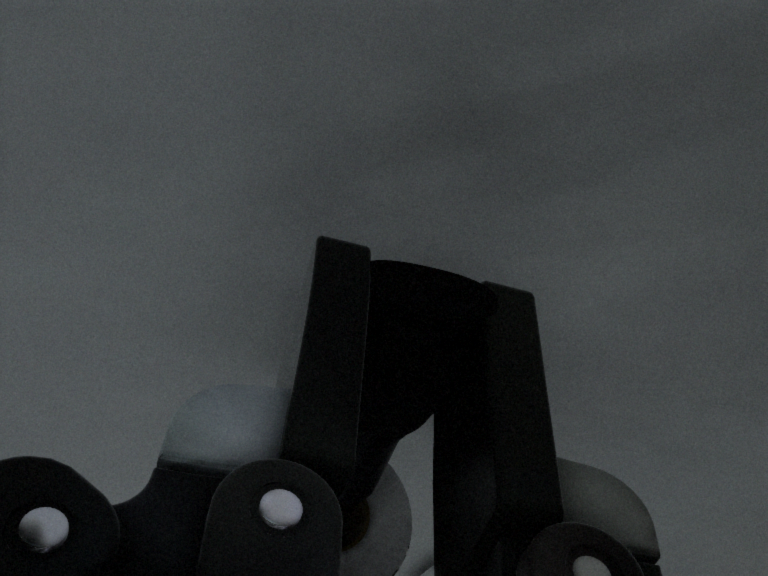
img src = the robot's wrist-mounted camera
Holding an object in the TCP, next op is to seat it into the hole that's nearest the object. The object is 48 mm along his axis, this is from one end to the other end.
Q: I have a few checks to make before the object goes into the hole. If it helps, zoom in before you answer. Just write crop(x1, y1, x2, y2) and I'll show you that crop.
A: crop(200, 236, 540, 576)
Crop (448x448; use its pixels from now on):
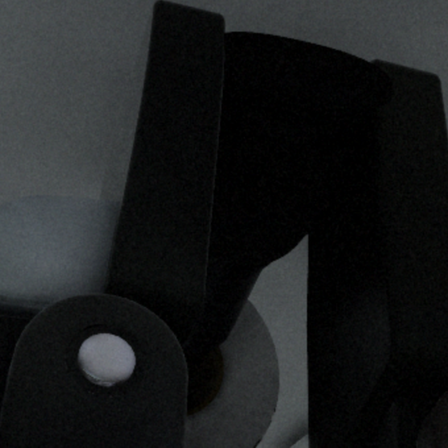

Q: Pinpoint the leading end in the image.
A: (190, 315)

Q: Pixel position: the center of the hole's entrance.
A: (170, 364)

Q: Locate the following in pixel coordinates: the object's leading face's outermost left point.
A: (147, 311)

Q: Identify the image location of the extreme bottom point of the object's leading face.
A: (190, 355)

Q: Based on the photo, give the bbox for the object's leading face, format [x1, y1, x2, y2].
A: [147, 278, 232, 354]

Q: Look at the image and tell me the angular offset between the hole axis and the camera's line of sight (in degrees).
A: 24

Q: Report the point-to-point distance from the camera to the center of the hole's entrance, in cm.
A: 15.6 cm

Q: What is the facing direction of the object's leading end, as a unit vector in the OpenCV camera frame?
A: [-0.26, 0.65, 0.72]

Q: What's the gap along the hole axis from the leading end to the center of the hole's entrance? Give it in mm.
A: 10 mm

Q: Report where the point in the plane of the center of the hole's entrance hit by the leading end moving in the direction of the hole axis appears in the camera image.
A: (170, 345)

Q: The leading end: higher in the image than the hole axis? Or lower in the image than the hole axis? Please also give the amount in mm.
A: 3 mm higher

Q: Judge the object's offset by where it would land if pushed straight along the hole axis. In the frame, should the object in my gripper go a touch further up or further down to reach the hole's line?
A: down

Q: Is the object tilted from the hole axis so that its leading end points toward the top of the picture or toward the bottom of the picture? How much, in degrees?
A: 7° down

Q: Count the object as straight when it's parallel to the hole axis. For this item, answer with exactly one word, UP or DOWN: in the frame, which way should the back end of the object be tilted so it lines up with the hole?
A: DOWN
